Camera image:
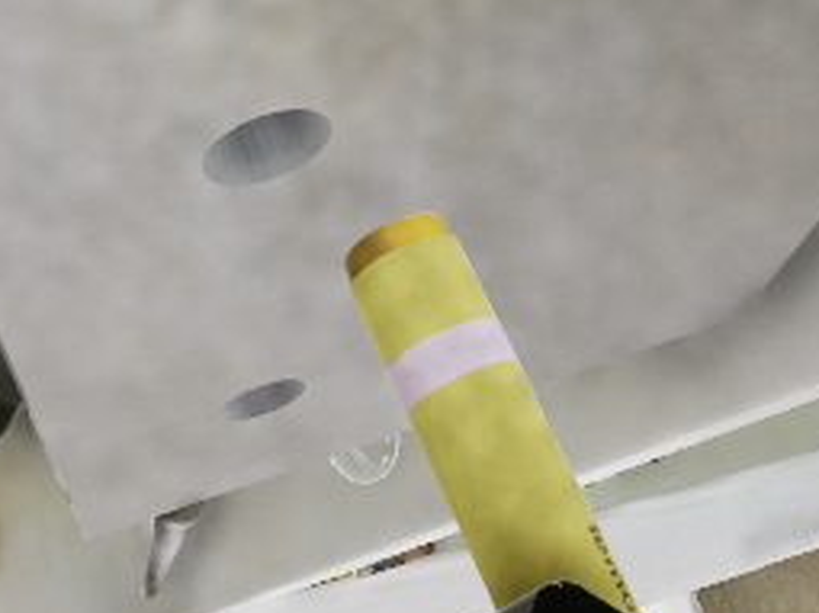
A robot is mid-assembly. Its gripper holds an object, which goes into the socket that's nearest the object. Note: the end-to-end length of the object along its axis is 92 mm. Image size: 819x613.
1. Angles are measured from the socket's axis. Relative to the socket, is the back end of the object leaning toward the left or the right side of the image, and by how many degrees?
Toward the right side, 3 degrees
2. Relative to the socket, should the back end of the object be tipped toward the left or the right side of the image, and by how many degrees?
Toward the left side, 3 degrees
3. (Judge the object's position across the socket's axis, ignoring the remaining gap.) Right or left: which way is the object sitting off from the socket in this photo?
right
